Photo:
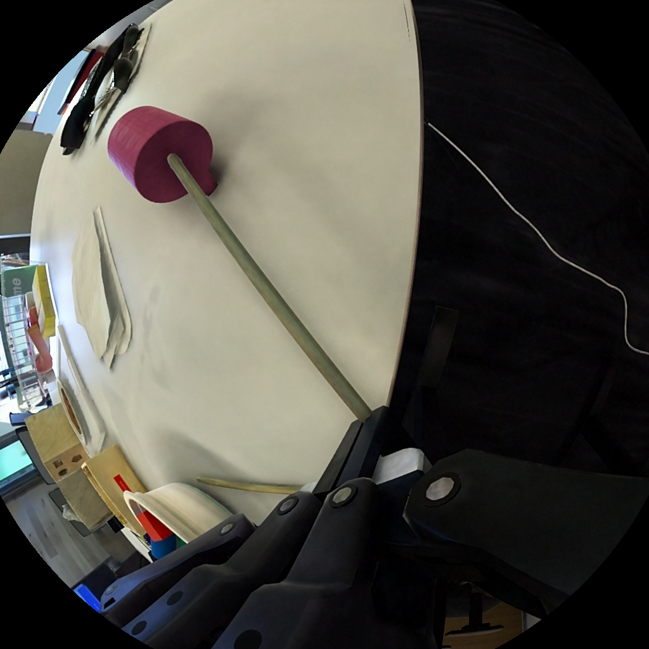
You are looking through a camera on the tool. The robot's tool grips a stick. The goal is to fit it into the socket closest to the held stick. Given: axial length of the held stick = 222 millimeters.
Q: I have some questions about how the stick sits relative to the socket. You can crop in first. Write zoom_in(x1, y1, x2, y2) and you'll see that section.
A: zoom_in(120, 100, 220, 200)
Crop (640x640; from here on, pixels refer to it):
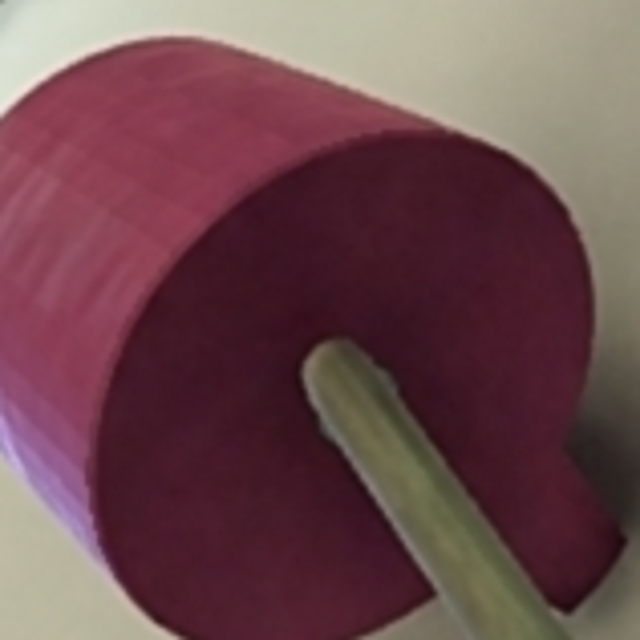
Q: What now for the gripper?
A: Swing the stick's back end 11.9 degrees up in the image and 5.9 degrees toward the camera, pivoting on its leading end. Move the stick 0.1 cm down in the image and 0.6 cm away from the camera. Then push it straight in.
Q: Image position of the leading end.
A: (326, 358)
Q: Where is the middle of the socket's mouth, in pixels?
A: (358, 405)
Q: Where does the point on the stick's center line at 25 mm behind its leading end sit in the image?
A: (469, 566)
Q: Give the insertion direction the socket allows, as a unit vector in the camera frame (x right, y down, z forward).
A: [-0.75, -0.66, 0.11]
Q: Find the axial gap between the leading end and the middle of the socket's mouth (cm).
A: 0.2 cm
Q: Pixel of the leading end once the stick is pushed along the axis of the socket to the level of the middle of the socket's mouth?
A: (312, 349)
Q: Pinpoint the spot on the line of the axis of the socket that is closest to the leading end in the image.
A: (372, 415)
